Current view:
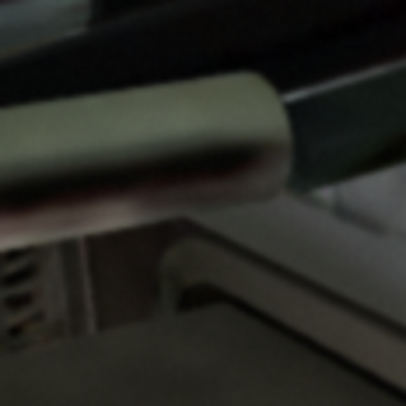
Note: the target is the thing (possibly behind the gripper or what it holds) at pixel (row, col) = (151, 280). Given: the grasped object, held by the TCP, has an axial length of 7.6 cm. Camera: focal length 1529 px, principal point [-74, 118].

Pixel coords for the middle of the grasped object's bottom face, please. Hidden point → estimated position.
[253, 136]

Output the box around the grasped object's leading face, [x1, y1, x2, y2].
[217, 72, 292, 200]

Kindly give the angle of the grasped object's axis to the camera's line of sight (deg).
57°

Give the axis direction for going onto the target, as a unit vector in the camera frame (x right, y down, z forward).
[0.90, -0.24, 0.36]

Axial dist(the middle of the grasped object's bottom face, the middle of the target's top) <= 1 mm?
yes

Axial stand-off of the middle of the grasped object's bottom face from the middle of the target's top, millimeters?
0.9 mm

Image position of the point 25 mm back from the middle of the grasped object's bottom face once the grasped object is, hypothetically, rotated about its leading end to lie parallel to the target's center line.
[21, 204]

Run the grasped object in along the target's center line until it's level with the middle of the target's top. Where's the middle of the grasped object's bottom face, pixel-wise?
[261, 134]

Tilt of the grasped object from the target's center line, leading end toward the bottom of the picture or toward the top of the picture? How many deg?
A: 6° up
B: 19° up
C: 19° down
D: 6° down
D

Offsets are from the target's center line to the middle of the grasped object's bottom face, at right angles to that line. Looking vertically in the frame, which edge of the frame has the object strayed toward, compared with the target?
The top edge

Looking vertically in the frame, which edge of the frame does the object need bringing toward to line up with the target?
The bottom edge

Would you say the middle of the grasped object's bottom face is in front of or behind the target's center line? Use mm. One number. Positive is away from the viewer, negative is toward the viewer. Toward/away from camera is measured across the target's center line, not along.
2.3

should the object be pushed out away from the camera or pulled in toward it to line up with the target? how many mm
pulled in toward the camera, 2.3 mm
